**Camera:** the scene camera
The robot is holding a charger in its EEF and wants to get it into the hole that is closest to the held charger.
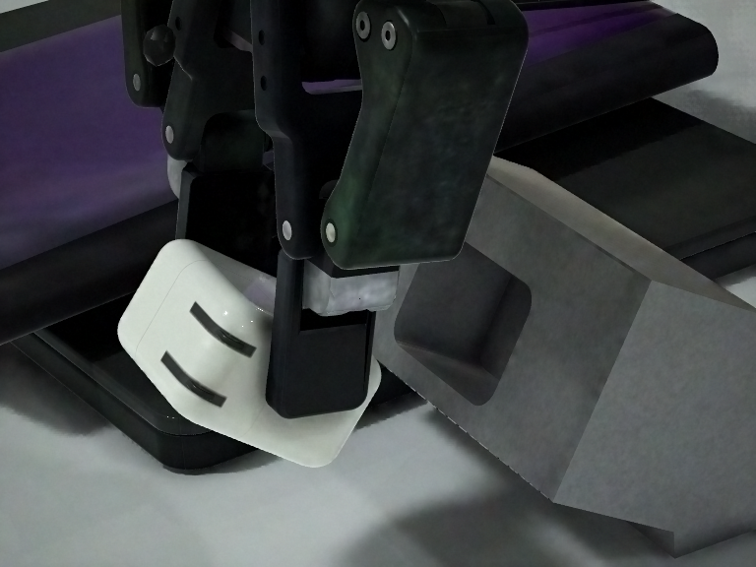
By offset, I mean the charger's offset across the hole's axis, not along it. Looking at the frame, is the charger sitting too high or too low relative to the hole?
Too low
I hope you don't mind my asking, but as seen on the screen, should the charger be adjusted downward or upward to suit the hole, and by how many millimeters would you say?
Upward, 24 mm
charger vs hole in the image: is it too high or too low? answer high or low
low
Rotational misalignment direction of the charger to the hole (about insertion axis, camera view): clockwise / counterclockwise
clockwise
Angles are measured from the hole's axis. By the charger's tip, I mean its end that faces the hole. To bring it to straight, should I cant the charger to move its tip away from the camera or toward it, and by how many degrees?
Tip toward the camera, 2°
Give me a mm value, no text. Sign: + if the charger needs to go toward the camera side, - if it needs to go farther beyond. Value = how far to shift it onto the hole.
-6
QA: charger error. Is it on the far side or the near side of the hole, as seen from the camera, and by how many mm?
Near side, 6 mm
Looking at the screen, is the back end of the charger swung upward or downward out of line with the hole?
upward
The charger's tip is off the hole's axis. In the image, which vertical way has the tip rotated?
Down
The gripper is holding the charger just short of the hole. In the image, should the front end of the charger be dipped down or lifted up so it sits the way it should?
up
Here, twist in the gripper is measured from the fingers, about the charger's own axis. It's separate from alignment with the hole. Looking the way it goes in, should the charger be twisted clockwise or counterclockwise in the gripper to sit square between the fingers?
It should be twisted counterclockwise in the gripper.
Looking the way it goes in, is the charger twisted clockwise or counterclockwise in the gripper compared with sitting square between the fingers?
It's twisted clockwise in the gripper.
